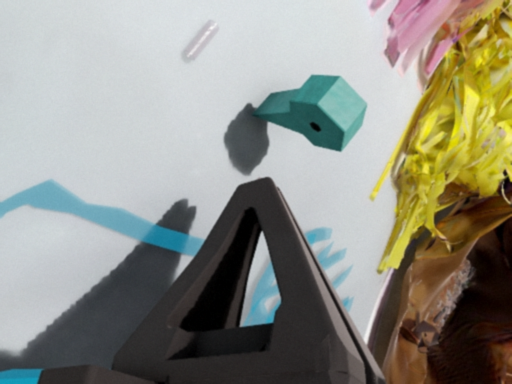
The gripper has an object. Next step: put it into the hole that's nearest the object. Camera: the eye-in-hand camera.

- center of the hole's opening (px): (315, 127)
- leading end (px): (262, 181)
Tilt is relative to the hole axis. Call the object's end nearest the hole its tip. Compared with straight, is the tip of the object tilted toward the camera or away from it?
The tip is tilted 12° toward the camera.
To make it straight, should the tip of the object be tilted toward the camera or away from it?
The tip should be tilted 12° away from the camera.
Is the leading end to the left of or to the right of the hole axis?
left
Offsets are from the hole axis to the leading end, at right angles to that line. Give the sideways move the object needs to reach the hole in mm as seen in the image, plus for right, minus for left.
+2.4 mm
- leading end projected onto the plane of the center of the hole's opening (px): (311, 123)
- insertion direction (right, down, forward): [0.62, -0.74, 0.26]
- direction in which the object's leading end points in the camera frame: [0.73, -0.68, 0.06]
